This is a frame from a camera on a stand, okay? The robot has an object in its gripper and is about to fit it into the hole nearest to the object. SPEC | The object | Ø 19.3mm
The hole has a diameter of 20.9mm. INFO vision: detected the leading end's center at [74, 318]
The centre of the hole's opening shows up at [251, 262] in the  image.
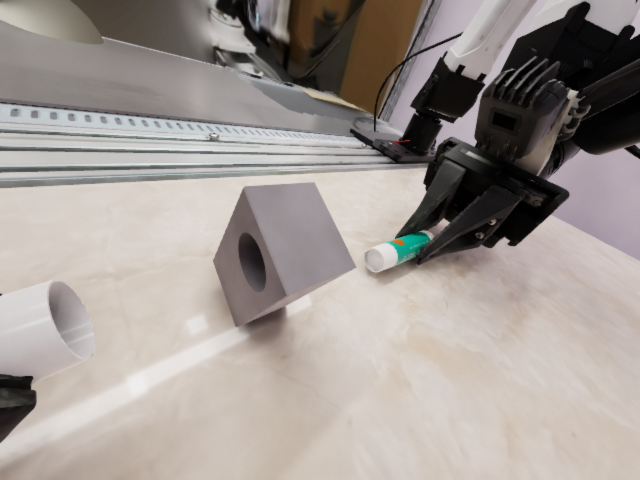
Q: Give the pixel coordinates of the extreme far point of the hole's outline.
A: [241, 265]
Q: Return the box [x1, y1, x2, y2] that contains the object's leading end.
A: [46, 279, 95, 359]
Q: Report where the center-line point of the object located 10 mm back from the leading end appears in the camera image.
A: [7, 343]
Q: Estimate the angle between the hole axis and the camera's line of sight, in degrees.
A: 69 deg
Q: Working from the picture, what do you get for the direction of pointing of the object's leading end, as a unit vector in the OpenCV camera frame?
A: [0.79, -0.32, 0.53]
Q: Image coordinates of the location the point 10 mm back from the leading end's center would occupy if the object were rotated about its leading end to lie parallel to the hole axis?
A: [2, 339]
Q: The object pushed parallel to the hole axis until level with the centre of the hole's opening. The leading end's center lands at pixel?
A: [251, 267]
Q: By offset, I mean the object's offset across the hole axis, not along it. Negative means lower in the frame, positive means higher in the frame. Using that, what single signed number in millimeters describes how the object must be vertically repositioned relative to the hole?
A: +2 mm
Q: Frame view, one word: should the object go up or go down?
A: up
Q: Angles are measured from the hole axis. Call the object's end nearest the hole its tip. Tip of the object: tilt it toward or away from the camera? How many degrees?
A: Away, 6°
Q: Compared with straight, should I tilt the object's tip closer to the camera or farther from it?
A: Farther from the camera.
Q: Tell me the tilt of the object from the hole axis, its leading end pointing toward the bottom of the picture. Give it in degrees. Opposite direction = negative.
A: -6
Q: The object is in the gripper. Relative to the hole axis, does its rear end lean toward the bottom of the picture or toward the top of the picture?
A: down
